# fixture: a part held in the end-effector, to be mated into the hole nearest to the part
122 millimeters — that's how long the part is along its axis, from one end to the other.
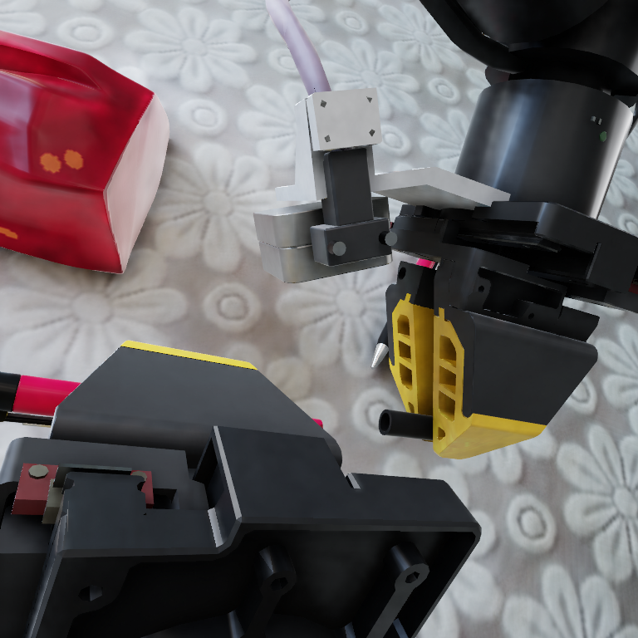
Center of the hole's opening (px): (384, 422)
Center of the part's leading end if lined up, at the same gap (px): (316, 413)
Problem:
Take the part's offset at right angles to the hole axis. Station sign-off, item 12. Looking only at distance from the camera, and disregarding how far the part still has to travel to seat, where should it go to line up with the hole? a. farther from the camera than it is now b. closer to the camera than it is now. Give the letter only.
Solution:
a
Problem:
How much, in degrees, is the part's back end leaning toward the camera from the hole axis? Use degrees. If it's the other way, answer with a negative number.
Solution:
+7.7
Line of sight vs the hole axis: 59.6°
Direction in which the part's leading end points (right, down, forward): [0.85, 0.21, 0.48]
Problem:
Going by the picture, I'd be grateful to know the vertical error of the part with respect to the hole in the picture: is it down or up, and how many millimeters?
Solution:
Down, 5.9 mm
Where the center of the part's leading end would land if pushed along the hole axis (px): (387, 437)
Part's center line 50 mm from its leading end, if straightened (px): (182, 413)
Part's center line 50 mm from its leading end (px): (187, 413)
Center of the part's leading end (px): (317, 429)
